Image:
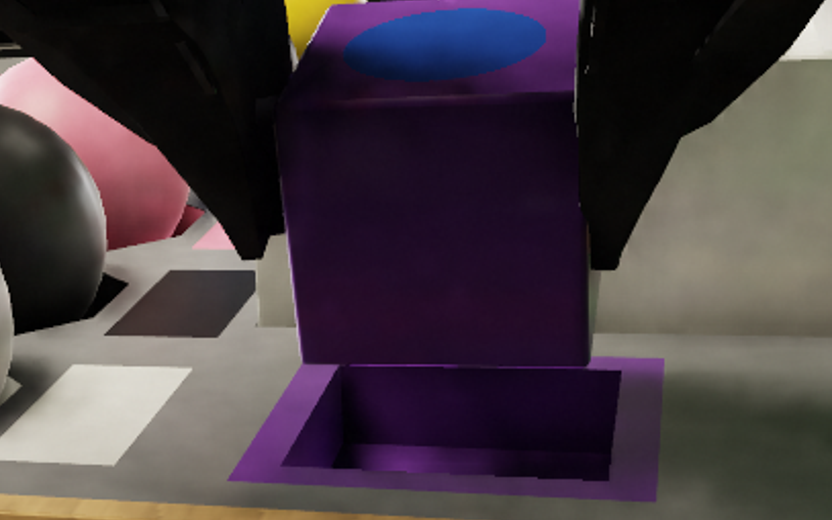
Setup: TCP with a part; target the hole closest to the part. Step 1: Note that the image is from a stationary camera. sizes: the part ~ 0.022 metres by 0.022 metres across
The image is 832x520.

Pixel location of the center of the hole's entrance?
(458,415)
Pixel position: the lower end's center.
(458,301)
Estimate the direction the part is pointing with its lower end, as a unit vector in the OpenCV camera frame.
[0.16, 0.85, 0.51]
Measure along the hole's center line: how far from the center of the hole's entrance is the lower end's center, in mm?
9.9 mm
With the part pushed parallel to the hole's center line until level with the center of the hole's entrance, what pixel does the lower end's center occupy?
(459,415)
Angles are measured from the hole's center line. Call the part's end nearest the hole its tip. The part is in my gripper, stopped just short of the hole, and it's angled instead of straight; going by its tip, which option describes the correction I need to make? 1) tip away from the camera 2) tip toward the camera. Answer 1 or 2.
2
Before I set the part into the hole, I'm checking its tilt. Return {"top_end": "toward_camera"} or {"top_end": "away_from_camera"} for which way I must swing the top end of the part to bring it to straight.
{"top_end": "away_from_camera"}
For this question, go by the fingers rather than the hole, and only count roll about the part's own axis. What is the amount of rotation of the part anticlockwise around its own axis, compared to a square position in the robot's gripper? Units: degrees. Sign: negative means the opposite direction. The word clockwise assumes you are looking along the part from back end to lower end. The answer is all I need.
1
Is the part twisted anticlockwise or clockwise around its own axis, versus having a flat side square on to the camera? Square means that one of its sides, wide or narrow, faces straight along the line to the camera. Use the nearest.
clockwise
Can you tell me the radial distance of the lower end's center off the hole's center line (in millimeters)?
0.2 mm
